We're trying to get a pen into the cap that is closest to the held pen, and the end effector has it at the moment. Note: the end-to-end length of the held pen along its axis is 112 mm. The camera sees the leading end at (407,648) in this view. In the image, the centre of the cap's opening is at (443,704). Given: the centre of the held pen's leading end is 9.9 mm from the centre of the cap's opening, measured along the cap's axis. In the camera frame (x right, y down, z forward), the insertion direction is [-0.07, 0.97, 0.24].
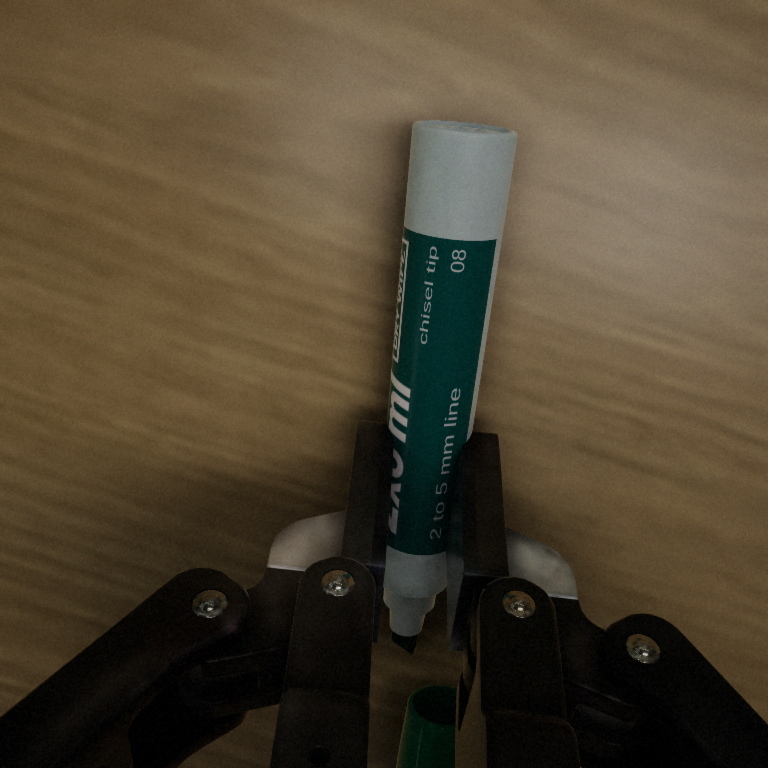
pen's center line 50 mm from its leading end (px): (431,449)
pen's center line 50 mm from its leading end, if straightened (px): (426,435)
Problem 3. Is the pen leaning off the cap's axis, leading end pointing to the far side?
yes
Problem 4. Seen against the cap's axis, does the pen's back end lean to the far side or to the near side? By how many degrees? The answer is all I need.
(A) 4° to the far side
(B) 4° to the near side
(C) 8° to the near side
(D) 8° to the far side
C
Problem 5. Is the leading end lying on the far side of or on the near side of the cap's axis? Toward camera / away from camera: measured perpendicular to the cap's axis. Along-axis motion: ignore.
far side
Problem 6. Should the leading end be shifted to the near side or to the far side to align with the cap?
near side
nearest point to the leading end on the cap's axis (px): (447,665)
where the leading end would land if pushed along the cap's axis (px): (404,687)
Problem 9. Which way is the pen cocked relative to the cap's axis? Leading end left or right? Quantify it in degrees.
left, 2°
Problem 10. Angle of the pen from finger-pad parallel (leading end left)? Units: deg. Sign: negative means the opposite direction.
-1
